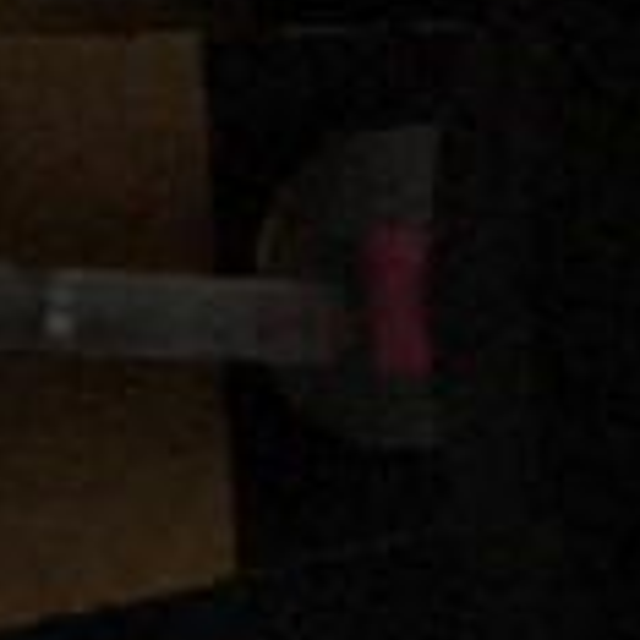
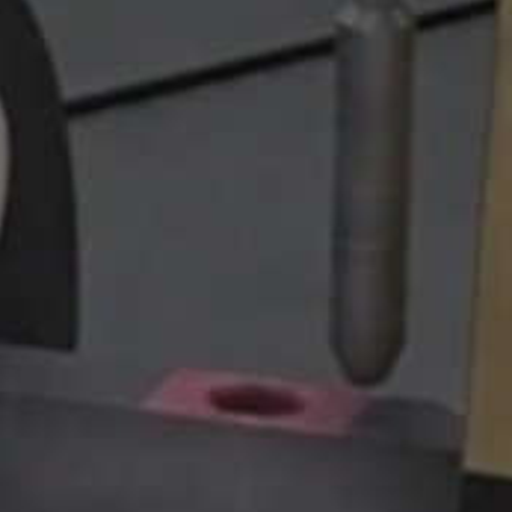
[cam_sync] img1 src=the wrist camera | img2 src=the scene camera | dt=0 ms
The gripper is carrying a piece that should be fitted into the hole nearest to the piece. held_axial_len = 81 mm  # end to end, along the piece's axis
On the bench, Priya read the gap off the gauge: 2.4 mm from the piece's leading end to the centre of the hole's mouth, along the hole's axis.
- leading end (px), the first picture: (349, 322)
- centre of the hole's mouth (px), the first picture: (445, 301)
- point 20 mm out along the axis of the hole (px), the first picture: (256, 328)
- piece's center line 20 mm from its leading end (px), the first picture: (156, 315)
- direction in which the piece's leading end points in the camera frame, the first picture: [0.61, 0.01, 0.79]
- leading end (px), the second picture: (366, 380)
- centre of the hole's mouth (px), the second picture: (257, 400)
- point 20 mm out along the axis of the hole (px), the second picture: (272, 156)
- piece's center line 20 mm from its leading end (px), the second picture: (373, 145)
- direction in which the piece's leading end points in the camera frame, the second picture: [-0.03, 0.91, 0.41]
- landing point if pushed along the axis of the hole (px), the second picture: (364, 409)
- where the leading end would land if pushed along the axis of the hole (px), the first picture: (371, 319)
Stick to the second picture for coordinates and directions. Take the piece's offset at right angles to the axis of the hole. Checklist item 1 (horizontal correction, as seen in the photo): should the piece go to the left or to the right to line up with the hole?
Left
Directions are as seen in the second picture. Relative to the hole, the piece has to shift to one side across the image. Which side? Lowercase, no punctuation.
left
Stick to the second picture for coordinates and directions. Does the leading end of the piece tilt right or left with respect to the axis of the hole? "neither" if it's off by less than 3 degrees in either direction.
neither
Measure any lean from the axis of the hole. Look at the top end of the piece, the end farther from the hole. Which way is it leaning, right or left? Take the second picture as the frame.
Left
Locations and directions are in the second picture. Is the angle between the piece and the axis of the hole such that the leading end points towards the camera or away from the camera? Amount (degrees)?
7 degrees away
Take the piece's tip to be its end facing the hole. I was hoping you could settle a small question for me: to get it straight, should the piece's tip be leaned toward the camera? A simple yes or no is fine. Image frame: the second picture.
Yes
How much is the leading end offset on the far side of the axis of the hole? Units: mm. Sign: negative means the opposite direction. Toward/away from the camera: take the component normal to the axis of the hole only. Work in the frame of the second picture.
-0.4
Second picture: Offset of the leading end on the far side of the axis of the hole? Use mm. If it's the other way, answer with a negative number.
-0.4
